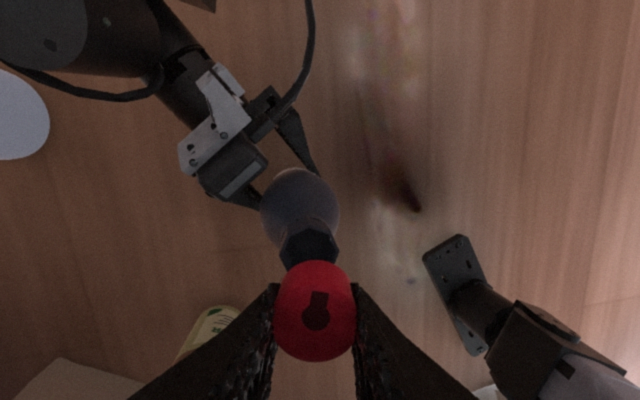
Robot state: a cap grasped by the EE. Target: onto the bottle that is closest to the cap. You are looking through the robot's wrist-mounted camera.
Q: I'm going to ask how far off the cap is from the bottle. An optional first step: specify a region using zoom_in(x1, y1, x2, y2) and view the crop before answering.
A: zoom_in(200, 170, 430, 400)
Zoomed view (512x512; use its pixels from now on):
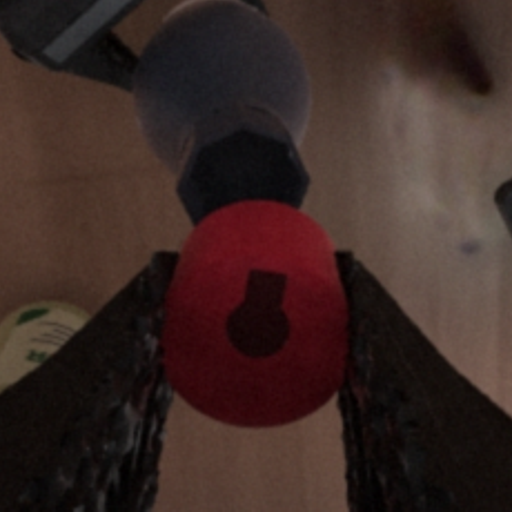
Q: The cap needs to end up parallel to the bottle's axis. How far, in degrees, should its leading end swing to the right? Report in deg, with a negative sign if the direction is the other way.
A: -9
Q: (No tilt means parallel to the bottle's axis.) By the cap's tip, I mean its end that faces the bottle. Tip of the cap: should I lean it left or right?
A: Left.
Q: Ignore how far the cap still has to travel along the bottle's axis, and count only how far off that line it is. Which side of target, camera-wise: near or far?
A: Far.
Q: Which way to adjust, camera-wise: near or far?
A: Near.
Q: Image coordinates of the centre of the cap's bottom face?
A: [258, 275]
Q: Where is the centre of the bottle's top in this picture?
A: [244, 186]
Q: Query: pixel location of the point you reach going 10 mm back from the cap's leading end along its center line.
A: [256, 309]
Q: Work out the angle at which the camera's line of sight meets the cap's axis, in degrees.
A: 34
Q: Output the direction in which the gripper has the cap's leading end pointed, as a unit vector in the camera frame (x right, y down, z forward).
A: [0.02, -0.19, 0.98]
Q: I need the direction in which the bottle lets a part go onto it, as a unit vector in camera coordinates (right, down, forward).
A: [-0.14, -0.18, 0.97]
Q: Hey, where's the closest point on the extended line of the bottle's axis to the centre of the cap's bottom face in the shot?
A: [247, 196]
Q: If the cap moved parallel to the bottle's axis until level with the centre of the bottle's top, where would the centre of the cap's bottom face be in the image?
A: [256, 261]
